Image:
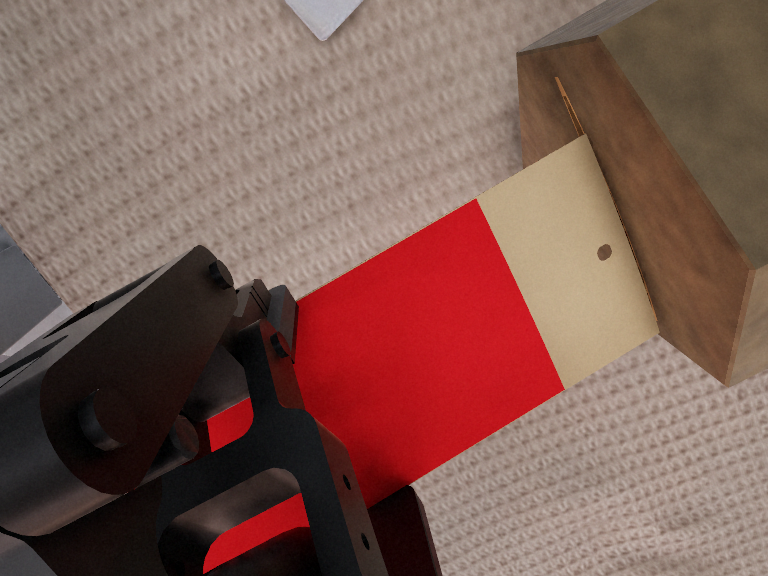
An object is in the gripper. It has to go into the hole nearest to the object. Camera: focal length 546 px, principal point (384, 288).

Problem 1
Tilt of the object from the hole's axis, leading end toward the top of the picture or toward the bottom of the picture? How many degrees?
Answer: 2° up
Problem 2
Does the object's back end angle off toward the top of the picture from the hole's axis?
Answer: no
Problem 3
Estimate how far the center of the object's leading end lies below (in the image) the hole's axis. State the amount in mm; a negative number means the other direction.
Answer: +9.7
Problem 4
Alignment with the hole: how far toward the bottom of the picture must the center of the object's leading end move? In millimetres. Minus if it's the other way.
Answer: -9.7
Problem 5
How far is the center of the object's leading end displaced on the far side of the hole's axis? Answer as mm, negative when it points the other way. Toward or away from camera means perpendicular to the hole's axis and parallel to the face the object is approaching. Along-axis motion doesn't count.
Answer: -0.6
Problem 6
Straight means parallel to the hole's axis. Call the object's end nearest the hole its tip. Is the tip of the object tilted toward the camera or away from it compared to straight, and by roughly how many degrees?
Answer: Away from the camera, 9°
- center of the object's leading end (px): (627, 239)
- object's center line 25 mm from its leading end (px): (556, 281)
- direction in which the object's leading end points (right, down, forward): [0.86, -0.50, 0.06]
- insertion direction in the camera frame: [0.87, -0.48, -0.10]
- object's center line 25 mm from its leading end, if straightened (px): (551, 280)
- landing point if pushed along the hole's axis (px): (630, 237)
